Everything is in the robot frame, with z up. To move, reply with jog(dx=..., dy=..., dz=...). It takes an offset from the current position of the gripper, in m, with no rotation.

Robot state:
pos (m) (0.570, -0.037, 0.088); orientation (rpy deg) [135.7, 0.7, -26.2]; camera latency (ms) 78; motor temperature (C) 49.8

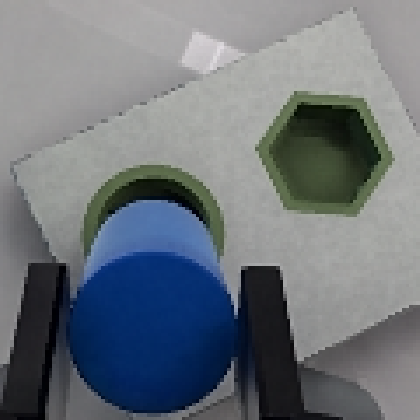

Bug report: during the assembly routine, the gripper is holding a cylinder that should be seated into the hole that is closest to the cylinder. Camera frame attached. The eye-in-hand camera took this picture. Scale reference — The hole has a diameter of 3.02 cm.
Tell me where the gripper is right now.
(0.570, -0.037, 0.088)
